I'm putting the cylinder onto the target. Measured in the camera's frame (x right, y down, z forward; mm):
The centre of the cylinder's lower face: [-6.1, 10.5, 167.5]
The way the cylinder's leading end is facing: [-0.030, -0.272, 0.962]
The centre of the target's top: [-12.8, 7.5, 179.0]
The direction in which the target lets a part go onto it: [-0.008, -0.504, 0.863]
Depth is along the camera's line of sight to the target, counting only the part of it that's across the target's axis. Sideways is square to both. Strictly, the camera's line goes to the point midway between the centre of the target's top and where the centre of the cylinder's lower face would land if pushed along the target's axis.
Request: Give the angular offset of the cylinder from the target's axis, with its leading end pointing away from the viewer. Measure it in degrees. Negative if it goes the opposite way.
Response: 15
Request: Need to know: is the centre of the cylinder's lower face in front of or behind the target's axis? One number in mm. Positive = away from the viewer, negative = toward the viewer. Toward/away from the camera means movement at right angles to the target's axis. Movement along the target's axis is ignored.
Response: -3.8
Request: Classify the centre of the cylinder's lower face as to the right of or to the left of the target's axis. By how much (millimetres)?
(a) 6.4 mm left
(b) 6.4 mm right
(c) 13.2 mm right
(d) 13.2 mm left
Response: b
